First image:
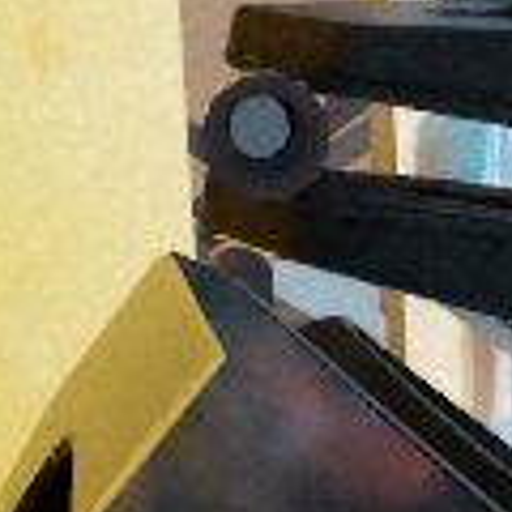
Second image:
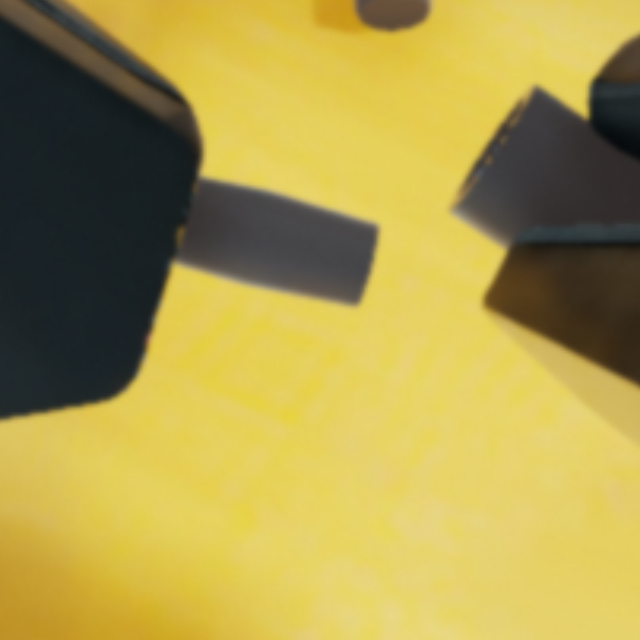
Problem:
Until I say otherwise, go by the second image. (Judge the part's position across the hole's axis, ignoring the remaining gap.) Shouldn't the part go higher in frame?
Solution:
Yes
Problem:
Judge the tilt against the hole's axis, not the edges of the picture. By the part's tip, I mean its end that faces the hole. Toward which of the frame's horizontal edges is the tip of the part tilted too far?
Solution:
Toward the top edge
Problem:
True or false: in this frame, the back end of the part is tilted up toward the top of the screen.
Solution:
False
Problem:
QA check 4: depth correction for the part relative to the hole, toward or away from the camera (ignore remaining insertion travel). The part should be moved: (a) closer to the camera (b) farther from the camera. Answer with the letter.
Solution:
b
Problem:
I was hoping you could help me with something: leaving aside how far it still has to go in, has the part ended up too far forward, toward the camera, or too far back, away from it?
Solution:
forward
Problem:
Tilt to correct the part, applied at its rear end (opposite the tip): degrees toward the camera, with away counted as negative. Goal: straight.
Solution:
-5°
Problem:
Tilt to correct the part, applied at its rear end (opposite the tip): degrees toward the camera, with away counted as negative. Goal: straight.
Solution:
-5°
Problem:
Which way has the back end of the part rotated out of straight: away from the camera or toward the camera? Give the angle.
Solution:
Toward the camera, 5°
